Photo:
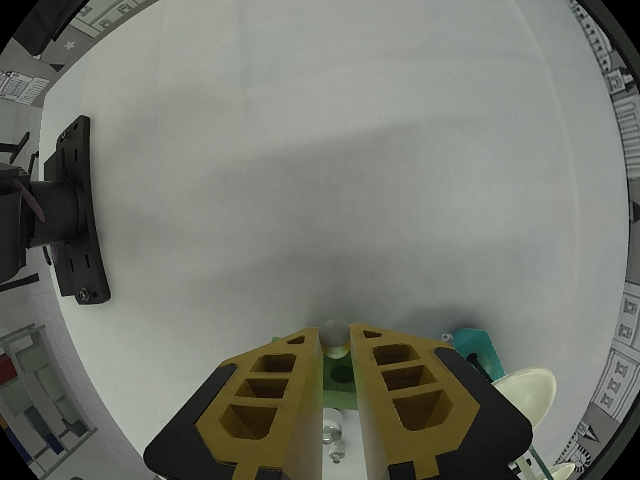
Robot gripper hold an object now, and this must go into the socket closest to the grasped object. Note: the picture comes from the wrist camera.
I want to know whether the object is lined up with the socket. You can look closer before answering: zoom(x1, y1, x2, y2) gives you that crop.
zoom(290, 290, 390, 390)
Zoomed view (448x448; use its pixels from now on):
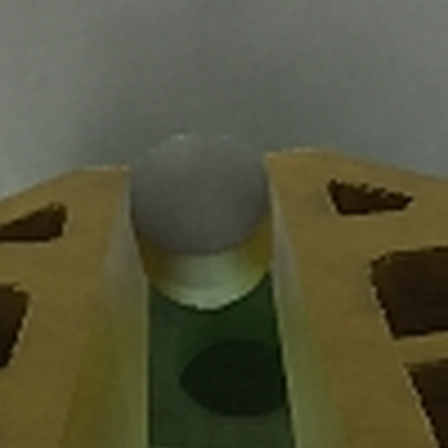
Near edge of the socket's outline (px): [241, 418]
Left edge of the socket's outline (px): [172, 354]
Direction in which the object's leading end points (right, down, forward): [0.11, 0.76, 0.64]
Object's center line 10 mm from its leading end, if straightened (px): [210, 236]
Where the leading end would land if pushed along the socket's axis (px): [212, 327]
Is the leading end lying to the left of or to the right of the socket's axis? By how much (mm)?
3.0 mm left
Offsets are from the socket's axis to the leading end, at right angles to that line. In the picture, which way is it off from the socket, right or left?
left
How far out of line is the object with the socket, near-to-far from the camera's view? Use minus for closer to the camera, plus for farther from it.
+3.0 mm
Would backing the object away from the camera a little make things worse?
Yes
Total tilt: 3.5°
